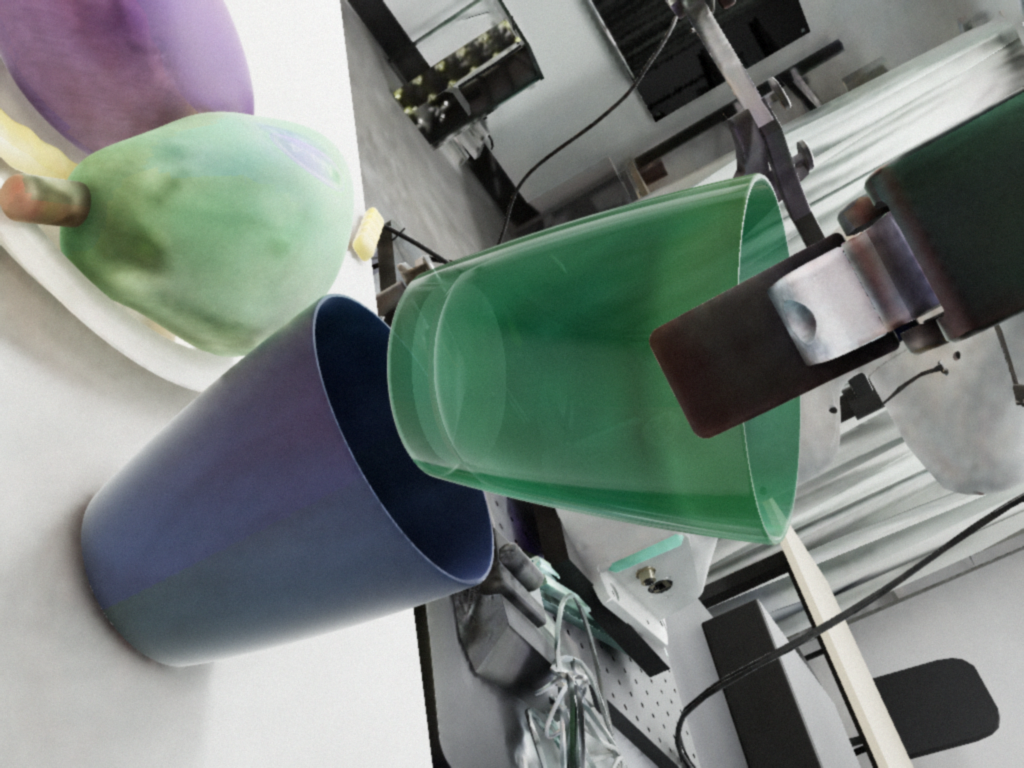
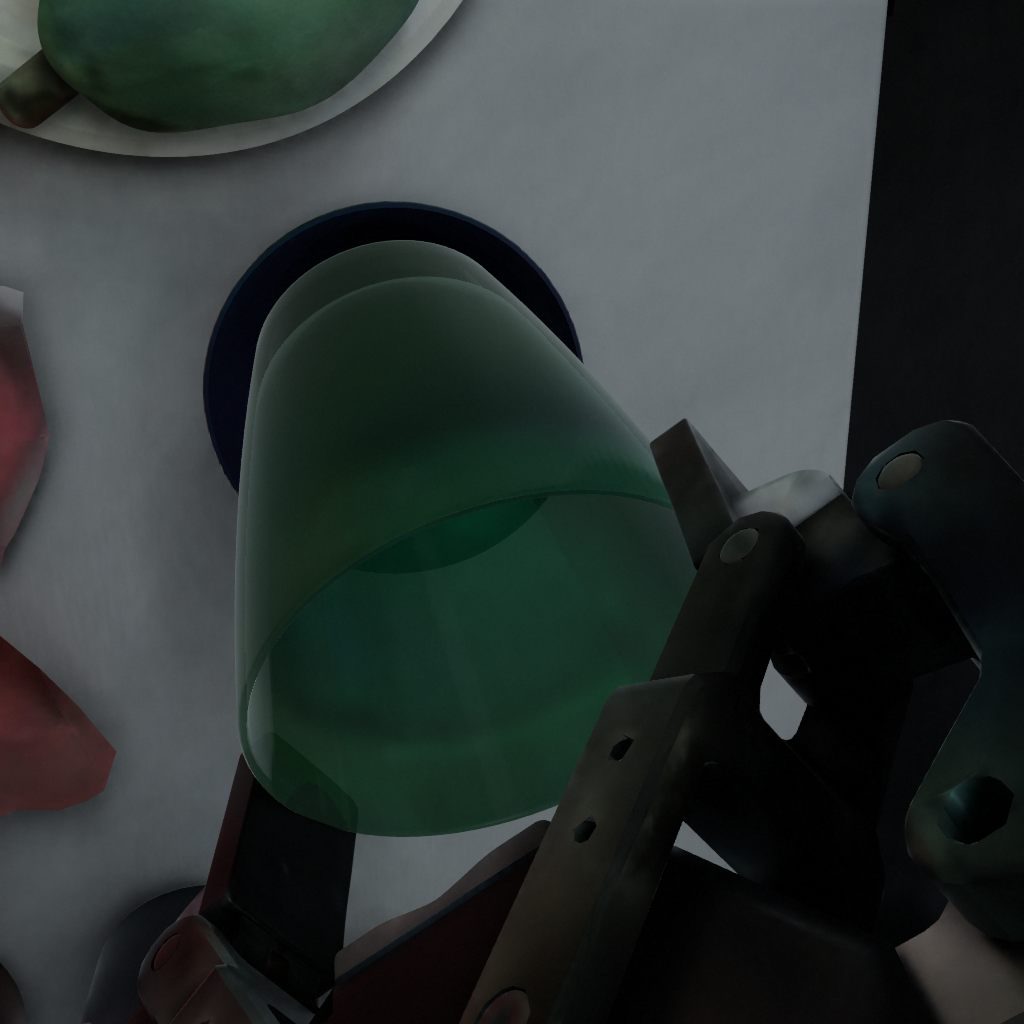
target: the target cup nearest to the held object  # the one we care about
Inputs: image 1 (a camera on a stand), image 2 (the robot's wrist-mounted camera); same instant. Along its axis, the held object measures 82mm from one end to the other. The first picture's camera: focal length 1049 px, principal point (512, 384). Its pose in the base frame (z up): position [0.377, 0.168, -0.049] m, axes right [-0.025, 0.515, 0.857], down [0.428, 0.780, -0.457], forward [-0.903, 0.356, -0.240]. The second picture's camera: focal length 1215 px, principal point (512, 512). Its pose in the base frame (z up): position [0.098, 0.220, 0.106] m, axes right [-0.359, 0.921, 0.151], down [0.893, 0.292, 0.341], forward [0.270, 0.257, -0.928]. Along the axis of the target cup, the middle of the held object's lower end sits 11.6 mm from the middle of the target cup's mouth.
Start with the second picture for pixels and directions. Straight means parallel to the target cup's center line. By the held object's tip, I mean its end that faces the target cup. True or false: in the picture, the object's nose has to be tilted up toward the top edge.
False
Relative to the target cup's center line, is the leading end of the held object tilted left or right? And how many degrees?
left, 10°
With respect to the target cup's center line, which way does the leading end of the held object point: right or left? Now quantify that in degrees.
left, 10°
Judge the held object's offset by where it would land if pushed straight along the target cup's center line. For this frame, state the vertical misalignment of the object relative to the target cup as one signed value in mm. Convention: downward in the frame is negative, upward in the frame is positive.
+11.9 mm
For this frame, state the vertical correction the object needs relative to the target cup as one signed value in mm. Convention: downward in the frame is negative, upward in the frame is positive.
-11.9 mm
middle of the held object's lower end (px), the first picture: (436, 374)
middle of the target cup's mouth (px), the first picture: (407, 436)
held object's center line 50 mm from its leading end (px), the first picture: (632, 365)
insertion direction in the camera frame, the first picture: [-0.86, 0.46, 0.24]
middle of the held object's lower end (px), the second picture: (386, 352)
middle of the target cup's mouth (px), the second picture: (398, 396)
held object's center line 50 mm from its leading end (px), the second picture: (456, 530)
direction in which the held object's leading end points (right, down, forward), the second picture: [-0.30, -0.68, 0.67]
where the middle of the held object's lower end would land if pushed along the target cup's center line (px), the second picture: (383, 339)
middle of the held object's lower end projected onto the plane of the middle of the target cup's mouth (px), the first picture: (397, 395)
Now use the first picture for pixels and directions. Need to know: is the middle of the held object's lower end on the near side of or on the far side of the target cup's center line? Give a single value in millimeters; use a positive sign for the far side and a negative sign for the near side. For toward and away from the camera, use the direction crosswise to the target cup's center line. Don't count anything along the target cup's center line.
7.1
